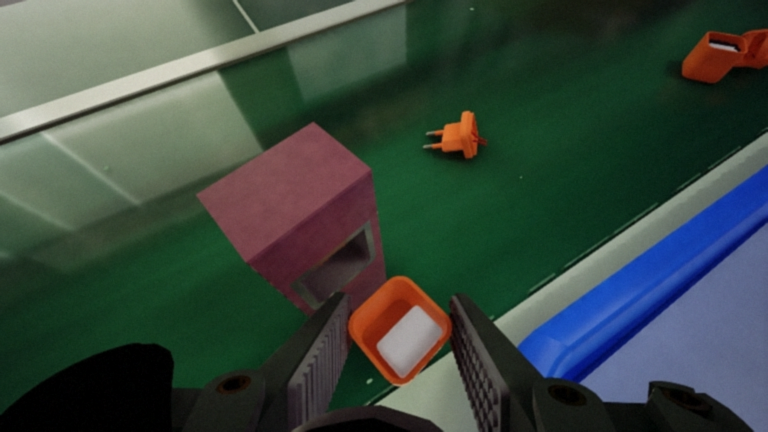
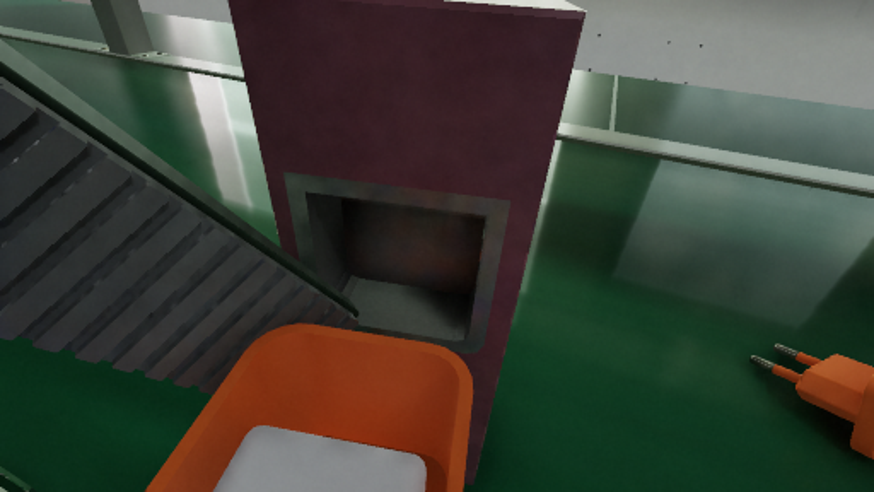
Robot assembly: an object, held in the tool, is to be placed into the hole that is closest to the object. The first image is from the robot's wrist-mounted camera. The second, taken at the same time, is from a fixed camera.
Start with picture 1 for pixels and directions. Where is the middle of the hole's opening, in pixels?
(340, 269)

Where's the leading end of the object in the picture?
(375, 305)

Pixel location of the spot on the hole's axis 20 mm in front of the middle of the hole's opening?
(369, 300)

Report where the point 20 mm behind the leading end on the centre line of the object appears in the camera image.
(405, 339)

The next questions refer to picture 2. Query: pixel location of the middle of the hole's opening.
(394, 275)

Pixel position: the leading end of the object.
(375, 395)

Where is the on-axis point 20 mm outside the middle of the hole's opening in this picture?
(363, 351)

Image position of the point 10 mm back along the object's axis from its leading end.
(356, 451)

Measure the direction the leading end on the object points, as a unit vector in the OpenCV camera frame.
[0.16, -0.57, 0.81]

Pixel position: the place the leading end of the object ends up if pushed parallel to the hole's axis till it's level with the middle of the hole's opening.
(402, 314)

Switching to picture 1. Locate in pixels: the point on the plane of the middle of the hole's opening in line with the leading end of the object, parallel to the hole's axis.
(347, 275)

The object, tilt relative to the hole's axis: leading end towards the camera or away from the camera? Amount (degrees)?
0°

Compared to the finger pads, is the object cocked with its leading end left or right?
left

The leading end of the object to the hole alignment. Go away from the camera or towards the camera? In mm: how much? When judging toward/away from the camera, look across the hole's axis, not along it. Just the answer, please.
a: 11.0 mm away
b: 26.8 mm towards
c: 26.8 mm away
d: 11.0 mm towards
d

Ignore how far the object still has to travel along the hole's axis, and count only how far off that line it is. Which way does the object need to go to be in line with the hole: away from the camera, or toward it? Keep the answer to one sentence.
It needs to go toward the camera.

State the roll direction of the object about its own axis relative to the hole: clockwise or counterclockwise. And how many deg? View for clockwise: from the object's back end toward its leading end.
1° counterclockwise

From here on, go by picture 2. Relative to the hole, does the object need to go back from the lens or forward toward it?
Forward toward the lens, 10.0 mm.

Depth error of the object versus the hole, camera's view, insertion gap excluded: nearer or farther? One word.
farther
